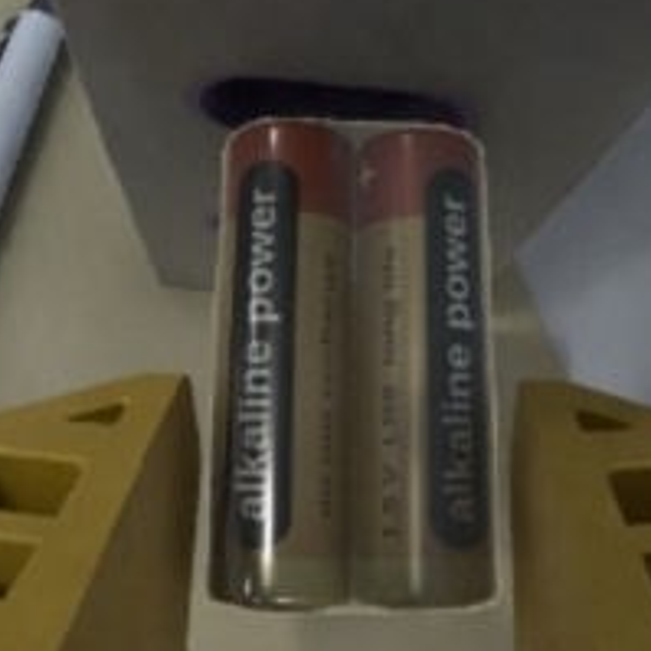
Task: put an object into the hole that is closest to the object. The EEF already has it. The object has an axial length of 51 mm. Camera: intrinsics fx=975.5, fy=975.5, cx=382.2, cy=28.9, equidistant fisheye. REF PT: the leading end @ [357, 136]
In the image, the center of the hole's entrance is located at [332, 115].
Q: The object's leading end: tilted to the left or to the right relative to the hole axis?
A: left
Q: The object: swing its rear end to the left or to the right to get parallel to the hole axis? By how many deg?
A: left, 3 degrees
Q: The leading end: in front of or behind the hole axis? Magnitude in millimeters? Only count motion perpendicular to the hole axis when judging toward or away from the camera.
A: in front, 4 mm
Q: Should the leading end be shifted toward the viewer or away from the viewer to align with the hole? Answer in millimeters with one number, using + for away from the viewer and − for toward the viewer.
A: 4
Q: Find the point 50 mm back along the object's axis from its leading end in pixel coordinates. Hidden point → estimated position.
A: [354, 605]
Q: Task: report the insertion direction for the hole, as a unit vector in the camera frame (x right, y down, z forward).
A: [0.06, -0.88, 0.47]
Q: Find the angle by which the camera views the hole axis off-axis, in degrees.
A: 67 degrees
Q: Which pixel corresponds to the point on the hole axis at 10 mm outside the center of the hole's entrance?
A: [325, 197]
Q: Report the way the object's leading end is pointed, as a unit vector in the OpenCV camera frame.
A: [0.00, -0.87, 0.49]
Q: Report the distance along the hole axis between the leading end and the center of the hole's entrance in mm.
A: 4 mm
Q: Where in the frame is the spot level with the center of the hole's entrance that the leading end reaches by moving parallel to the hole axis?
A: [359, 104]
